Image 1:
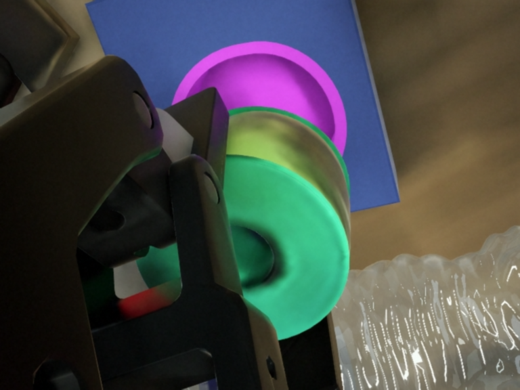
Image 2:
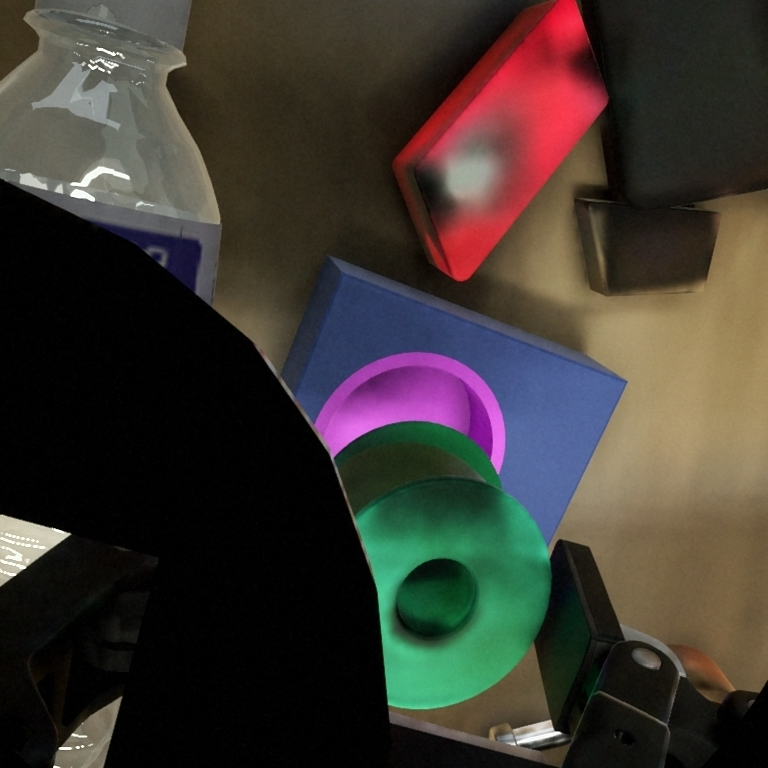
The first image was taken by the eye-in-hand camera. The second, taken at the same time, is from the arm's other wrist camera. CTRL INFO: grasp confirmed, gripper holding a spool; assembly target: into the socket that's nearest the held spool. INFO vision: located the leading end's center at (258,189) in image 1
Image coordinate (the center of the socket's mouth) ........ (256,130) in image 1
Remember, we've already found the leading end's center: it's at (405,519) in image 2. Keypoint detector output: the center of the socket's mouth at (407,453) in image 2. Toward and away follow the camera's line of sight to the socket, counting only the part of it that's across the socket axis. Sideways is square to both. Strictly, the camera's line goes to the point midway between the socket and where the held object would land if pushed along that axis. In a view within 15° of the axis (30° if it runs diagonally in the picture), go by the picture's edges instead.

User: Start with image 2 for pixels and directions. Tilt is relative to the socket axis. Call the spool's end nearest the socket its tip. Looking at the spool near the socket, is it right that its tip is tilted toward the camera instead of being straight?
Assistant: No

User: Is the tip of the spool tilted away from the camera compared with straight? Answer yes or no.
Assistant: yes

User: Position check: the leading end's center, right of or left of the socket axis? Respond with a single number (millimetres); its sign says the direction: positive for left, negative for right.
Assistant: 8.5

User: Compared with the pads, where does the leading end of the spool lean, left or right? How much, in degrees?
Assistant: left, 11°
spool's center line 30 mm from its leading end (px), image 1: (237,245)
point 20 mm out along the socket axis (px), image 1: (244,150)
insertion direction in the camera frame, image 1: [0.16, -0.40, 0.90]
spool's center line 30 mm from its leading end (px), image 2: (433,580)
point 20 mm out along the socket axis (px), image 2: (424,482)
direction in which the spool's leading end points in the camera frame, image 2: [-0.16, -0.27, 0.95]
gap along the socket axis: 36.3 mm
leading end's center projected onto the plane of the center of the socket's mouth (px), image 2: (377,461)
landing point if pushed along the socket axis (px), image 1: (276,147)
